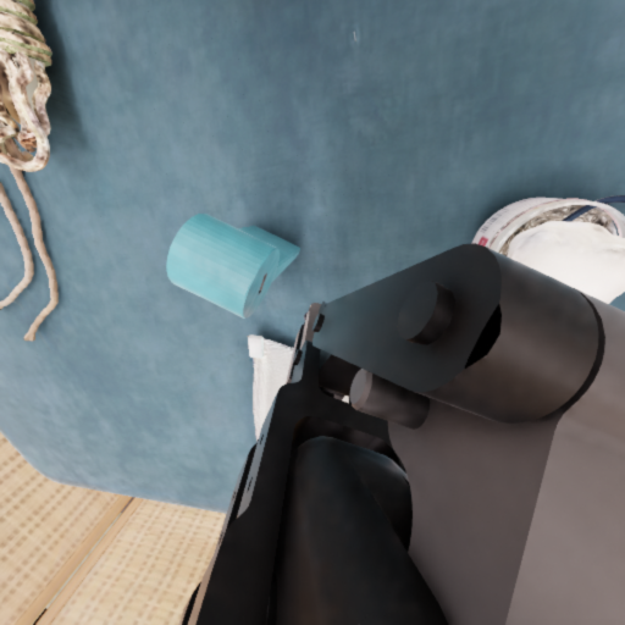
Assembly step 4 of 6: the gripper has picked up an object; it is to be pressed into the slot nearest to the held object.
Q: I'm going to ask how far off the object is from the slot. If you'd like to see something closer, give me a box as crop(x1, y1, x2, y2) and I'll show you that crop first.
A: crop(200, 240, 330, 370)
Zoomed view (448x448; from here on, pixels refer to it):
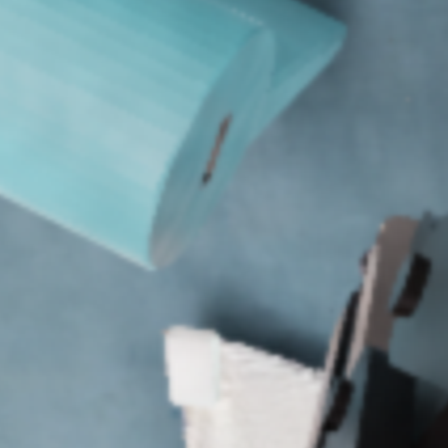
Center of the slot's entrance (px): [215, 151]
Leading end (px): [361, 258]
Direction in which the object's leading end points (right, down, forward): [-0.90, -0.43, 0.02]
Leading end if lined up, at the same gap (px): [375, 229]

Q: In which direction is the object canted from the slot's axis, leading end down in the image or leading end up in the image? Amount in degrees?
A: Down, 1 degree

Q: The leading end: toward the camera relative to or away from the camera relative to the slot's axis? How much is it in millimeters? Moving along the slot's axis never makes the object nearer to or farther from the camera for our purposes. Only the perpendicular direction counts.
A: Hard to tell from this view: probably between 8.0 mm toward and 4.0 mm away. I'd look again from closer, or from another side.

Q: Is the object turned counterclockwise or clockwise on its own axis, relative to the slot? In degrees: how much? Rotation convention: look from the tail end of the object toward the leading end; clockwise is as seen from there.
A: Can't tell exactly from this view: somewhere between 7 degrees clockwise and 27 degrees counterclockwise. A closer look or another angle would help.
